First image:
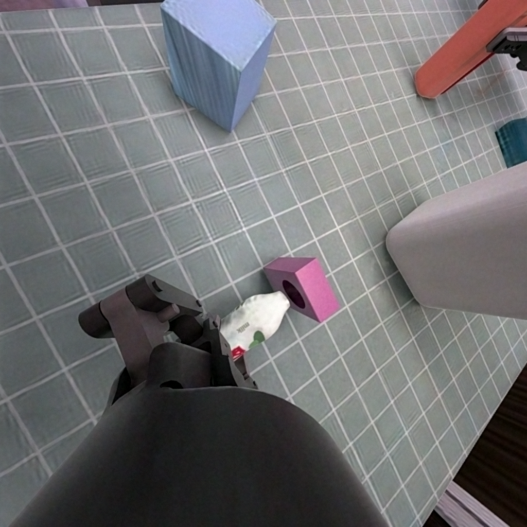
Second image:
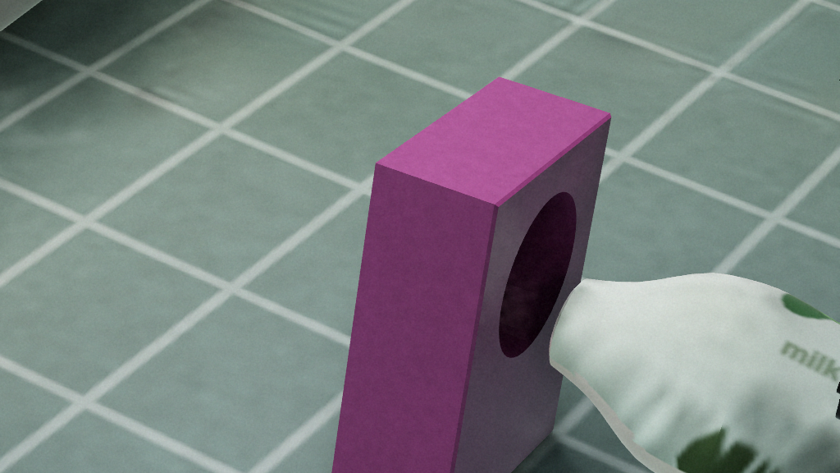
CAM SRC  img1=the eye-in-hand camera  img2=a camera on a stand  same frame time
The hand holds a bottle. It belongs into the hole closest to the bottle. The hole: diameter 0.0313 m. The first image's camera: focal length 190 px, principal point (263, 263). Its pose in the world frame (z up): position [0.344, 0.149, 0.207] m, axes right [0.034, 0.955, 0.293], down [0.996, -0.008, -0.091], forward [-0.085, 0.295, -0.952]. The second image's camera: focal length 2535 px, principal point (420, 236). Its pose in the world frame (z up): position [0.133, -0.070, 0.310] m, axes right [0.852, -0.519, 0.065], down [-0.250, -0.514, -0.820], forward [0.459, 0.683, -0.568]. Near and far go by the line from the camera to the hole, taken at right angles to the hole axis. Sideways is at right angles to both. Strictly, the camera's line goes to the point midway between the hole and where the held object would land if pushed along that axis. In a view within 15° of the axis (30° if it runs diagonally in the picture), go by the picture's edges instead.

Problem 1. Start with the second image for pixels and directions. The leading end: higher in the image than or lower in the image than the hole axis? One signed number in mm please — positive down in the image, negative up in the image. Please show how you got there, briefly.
Leading end at (566, 320), hole at (538, 275)
Gap along the axis ≈ 6.1 mm
Pushed straight in, it lands at (536, 309)
Its miss has a component of 33.5 px down in the image
Scale that way ≈ 5.56 px/mm
Offset = 33.5 / 5.56 = 6.0 mm
Answer: +6.0

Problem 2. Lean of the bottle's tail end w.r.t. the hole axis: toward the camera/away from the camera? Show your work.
If it were straight, the bottle would be seen about 73° from end-on
It's seen about 76° from end-on
Its tail end leans 76 - 73 = 3° away from the camera, so its leading end points toward the camera
Answer: Away

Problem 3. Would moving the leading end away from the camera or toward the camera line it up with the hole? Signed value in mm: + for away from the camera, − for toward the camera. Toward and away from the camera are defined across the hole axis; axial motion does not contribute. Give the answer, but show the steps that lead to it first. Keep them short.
The second image: leading end at (566, 320), hole at (538, 275)
The first image: leading end at (284, 298), hole at (293, 294)
Let g be the gap along the axis, d the offset away from the second image's camera, and s the offset downward in the second image
s ≈ 6.0 mm
In the second image it looks 7.5 mm out along the axis: 0.95 g + 0.31 d = 7.5
In the first image it looks -1.8 mm across the axis (down is positive): 0.56 d - 0.83 s = -1.8
Solving: g = 6.0 mm, d = 5.7 mm
Answer: -5.7

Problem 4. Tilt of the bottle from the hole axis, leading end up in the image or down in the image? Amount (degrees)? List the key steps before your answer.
Leading end at (566, 320)
30 mm back along its center line: (719, 384)
If it were straight, that would be at (720, 376)
The difference has a component of 7.6 px down in the image
At about 5.68 px/mm, that's 7.6 / 5.68 = 1.3 mm
Its tail end leans asin(1.3 / 30) = 2° that way, so its leading end points up in the image
Answer: 2 degrees up
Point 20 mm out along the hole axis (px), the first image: (275, 307)
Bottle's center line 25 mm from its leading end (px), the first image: (263, 313)
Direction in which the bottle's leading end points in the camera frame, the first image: [0.82, -0.53, 0.23]
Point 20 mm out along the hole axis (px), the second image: (640, 311)
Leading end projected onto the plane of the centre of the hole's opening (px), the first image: (289, 294)
